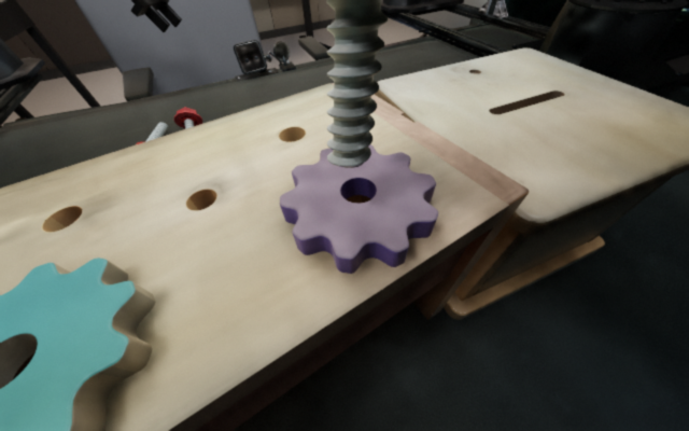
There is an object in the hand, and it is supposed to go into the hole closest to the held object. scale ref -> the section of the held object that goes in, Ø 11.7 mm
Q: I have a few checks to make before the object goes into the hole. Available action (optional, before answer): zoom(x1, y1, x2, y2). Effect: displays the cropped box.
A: zoom(120, 0, 520, 400)
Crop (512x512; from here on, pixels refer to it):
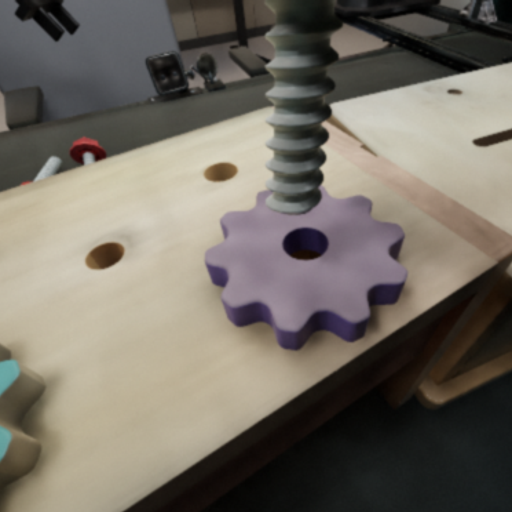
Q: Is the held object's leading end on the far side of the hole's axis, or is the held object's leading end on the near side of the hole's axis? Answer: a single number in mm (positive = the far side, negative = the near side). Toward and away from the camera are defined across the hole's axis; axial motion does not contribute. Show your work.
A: Bottom at x=290, y=206, hole at x=305, y=242
Gap along the axis ≈ 16.7 mm
Pushed straight in, it lands at x=293, y=259
Its miss has a component of 16.6 px to the near side
Scale that way ≈ 2.81 px/mm
Offset = 16.6 / 2.81 = 5.9 mm
Answer: -5.9
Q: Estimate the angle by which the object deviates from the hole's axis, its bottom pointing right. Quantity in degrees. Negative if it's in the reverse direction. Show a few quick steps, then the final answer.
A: Bottom at x=290, y=206
30 mm back along its center line: x=300, y=28
If it were straight, that would be at x=281, y=34
The difference has a component of 18.7 px right
At about 6.86 px/mm, that's 18.7 / 6.86 = 2.7 mm
Its rear end leans asin(2.7 / 30) = 5° that way, so its bottom points left
Answer: -5
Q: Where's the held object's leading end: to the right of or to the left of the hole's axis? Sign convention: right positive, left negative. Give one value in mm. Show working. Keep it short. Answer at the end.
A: Bottom at x=290, y=206, hole at x=305, y=242
Gap along the axis ≈ 16.7 mm
Pushed straight in, it lands at x=293, y=259
Its miss has a component of 12.7 px left
Scale that way ≈ 3.88 px/mm
Offset = 12.7 / 3.88 = 3.3 mm
Answer: -3.3
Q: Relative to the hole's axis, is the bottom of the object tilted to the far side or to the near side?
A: Near side
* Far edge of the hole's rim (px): x=304, y=227
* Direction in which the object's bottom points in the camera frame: [-0.04, 0.75, 0.66]
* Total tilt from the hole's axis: 11°
